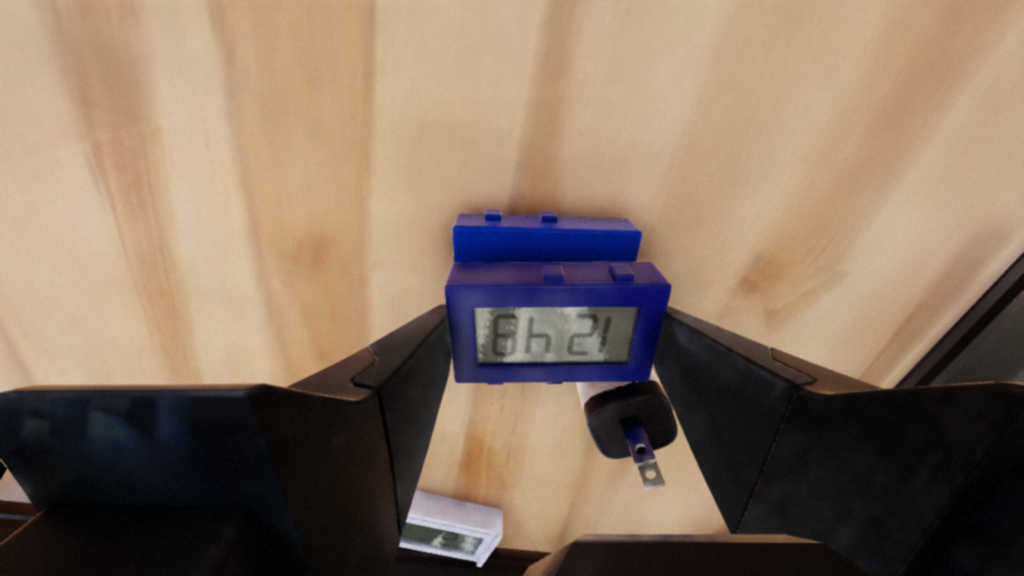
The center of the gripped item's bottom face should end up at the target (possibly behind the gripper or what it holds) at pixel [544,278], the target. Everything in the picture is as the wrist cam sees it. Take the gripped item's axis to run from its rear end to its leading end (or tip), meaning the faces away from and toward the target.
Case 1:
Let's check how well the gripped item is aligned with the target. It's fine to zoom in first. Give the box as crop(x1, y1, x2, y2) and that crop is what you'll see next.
crop(360, 160, 740, 540)
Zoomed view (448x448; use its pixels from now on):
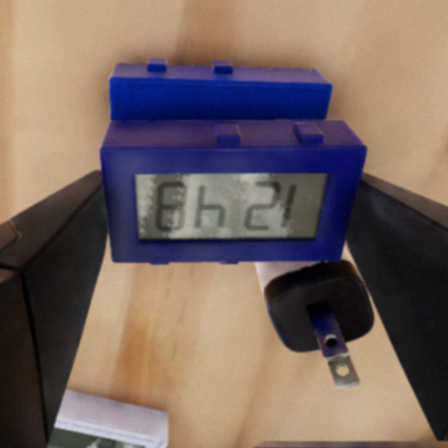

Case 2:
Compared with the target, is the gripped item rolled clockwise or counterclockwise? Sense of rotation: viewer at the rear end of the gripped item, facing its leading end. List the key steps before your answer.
Across its leading end, its midline runs from [113, 177] to [333, 175]
Matched to the target, that would run from [113, 173] to [332, 179]
So it's rolled about 2° counterclockwise
Answer: counterclockwise

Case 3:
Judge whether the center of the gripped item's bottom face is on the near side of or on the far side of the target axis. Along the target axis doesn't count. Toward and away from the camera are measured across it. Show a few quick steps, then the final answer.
Leading end at [223, 176], target at [217, 139]
Gap along the axis ≈ 8.5 mm
Pushed straight on, it lands at [220, 160]
Its miss has a component of 21.1 px to the far side
Scale that way ≈ 3.15 px/mm
Offset = 21.1 / 3.15 = 6.7 mm
Answer: far side

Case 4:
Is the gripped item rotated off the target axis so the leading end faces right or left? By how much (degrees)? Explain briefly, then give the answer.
Leading end at [223, 176]
10 mm back along its center line: [227, 198]
If it were straight, that would be at [228, 198]
The difference has a component of 0.3 px left
At about 4.12 px/mm, that's 0.3 / 4.12 = 0.1 mm
Its rear end leans asin(0.1 / 10) = 1° that way, so its leading end points right
Answer: 1° right

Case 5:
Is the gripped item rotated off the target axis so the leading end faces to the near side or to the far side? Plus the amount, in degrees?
1° to the near side

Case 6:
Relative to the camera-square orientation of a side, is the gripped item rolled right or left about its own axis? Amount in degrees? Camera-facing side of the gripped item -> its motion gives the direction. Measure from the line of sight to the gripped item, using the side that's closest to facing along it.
12° right

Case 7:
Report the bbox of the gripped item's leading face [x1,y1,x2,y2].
[108, 118, 345, 226]

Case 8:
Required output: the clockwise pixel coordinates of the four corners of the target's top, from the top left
[106, 77], [336, 83], [311, 193], [112, 189]

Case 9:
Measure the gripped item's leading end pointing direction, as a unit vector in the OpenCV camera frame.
[-0.01, -0.48, 0.88]

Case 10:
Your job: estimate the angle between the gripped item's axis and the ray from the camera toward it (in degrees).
33

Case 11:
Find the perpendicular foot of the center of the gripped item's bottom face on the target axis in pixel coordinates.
[220, 154]
